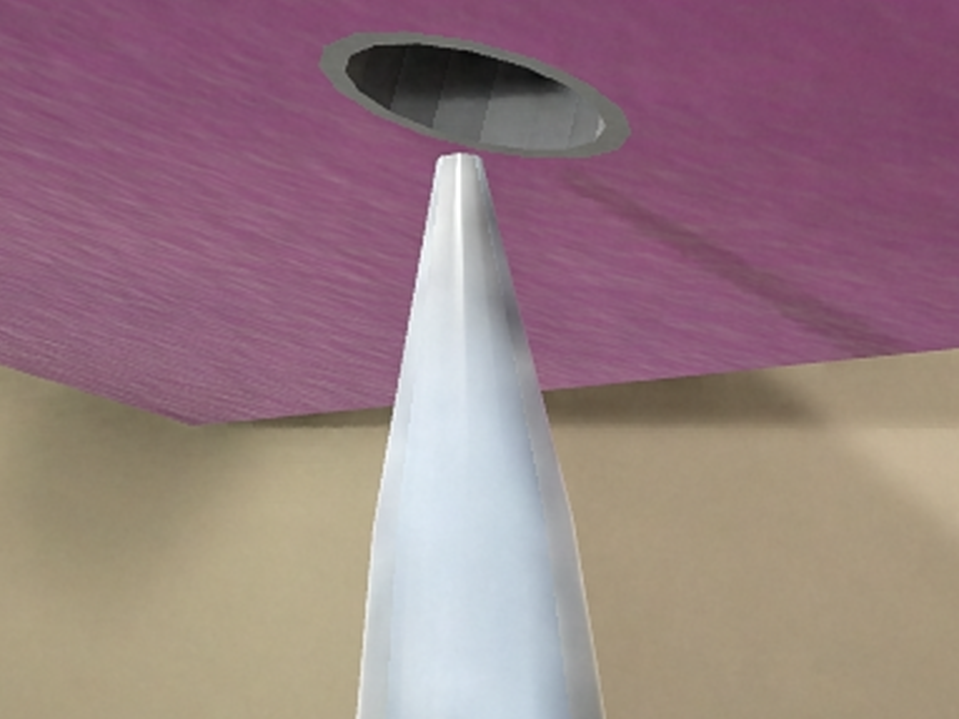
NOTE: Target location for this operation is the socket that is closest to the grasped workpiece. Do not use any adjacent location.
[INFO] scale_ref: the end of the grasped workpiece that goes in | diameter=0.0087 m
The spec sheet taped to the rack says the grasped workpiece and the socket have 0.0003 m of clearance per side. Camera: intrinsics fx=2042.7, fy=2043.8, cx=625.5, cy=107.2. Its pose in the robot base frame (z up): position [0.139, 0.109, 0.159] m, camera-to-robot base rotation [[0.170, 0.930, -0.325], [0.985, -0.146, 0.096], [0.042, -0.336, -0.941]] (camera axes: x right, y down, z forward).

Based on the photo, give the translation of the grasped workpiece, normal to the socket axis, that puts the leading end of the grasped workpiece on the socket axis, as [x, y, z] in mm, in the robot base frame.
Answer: [0.1, 0.2, 2.1]
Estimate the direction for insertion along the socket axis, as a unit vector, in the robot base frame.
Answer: [-0.93, 0.37, 0.00]
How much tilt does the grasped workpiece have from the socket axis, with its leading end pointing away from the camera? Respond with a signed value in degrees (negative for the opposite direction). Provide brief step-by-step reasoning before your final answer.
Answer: If it were straight, the grasped workpiece would be seen about 73° from end-on
It's seen about 74° from end-on
Its tail end leans 74 - 73 = 1° away from the camera, so its leading end points towards the camera
Answer: -1
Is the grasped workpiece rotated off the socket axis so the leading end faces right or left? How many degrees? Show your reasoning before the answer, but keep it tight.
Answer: Leading end at (459, 160)
10 mm back along its center line: (470, 435)
If it were straight, that would be at (391, 427)
The difference has a component of 78.4 px right
At about 28.83 px/mm, that's 78.4 / 28.83 = 2.7 mm
Its tail end leans asin(2.7 / 10) = 16° that way, so its leading end points left
Answer: Left, 16 degrees
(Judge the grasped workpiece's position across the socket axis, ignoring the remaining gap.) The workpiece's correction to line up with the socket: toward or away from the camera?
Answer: Toward
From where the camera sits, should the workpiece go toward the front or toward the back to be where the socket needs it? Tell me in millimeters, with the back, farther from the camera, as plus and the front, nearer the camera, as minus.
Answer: -2.1 mm
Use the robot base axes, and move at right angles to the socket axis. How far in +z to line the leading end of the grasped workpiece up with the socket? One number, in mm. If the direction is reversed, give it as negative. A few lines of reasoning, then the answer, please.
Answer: Move right ≈ 0.0 mm, along [0.37, 0.92, -0.11]
Move away from the camera ≈ -2.1 mm, along [-0.04, -0.10, -0.99]
z: 0.0 × -0.11 + -2.1 × -0.99 = 2.1 mm
Answer: 2.1
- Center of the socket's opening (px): (474, 99)
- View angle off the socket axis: 71 degrees
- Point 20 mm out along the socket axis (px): (330, 666)
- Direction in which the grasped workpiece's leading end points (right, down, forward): [-0.06, -0.95, 0.30]
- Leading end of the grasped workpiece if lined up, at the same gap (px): (463, 143)
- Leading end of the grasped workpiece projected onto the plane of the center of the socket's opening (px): (470, 117)
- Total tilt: 16 degrees
